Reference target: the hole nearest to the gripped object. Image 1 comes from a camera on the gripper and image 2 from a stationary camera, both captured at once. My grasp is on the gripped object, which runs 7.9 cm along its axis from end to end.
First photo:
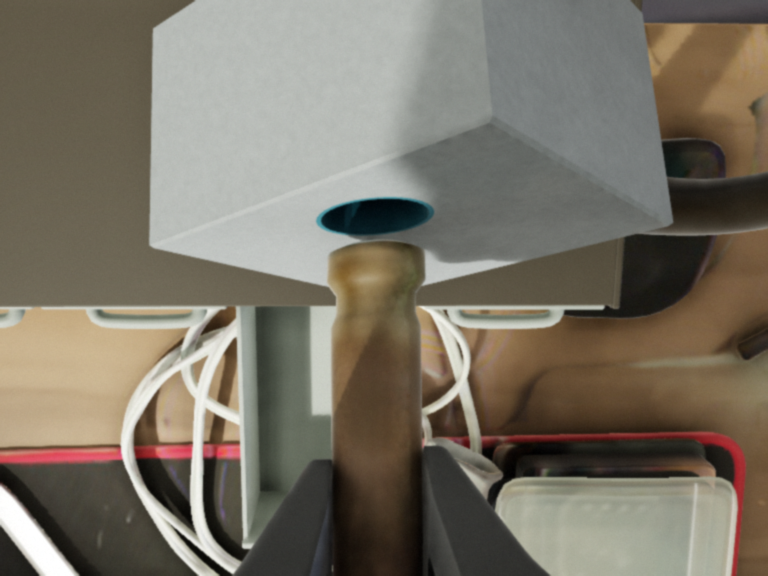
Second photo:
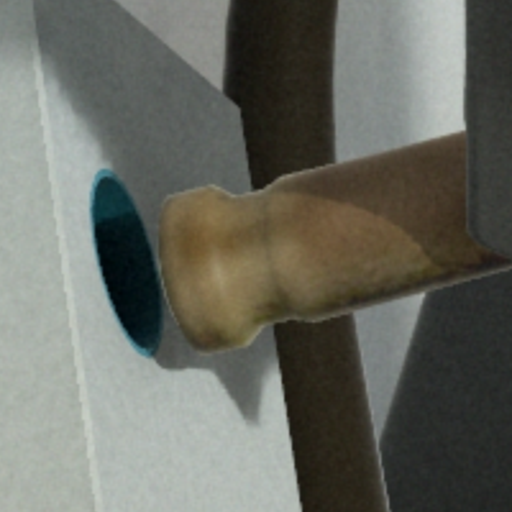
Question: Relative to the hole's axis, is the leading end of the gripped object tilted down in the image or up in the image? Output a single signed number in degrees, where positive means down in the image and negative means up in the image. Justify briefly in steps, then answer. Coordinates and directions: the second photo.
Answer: Leading end at [177, 277]
20 mm back along its center line: [380, 225]
If it were straight, that would be at [379, 221]
The difference has a component of 3.9 px down in the image
At about 11.04 px/mm, that's 3.9 / 11.04 = 0.4 mm
Its rear end leans asin(0.4 / 20) = 1° that way, so its leading end points up in the image
So: -1

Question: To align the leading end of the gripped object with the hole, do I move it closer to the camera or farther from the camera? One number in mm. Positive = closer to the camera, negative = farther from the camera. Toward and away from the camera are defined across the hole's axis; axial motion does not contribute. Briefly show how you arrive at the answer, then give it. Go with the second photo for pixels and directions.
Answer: The second photo: leading end at [177, 277], hole at [126, 262]
The first photo: leading end at [375, 248], hole at [374, 217]
Let g be the gap along the axis, d the offset away from the second photo's camera, and s the offset downward in the second photo
s ≈ 2.6 mm
In the second photo it looks 4.1 mm out along the axis: 0.95 g + 0.31 d = 4.1
In the first photo it looks -0.1 mm across the axis (right is positive): 0.88 d - 0.48 s = -0.1
Solving: g = 3.9 mm, d = 1.3 mm
So: 1.3

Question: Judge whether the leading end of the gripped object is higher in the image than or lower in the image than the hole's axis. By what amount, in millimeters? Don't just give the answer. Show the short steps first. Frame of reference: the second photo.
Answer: Leading end at [177, 277], hole at [126, 262]
Gap along the axis ≈ 3.9 mm
Pushed straight in, it lands at [138, 288]
Its miss has a component of 27.9 px down in the image
Scale that way ≈ 10.89 px/mm
Offset = 27.9 / 10.89 = 2.6 mm
So: 2.6 mm lower

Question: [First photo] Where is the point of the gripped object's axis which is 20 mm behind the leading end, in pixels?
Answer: [381, 382]

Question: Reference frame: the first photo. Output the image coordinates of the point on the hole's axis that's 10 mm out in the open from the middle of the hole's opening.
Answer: [378, 283]

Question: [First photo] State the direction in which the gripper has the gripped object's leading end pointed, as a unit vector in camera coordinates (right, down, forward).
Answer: [-0.04, -0.97, 0.22]

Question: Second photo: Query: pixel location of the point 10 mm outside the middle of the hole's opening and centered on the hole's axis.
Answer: [227, 234]

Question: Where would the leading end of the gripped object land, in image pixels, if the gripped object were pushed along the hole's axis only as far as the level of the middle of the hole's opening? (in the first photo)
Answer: [374, 223]
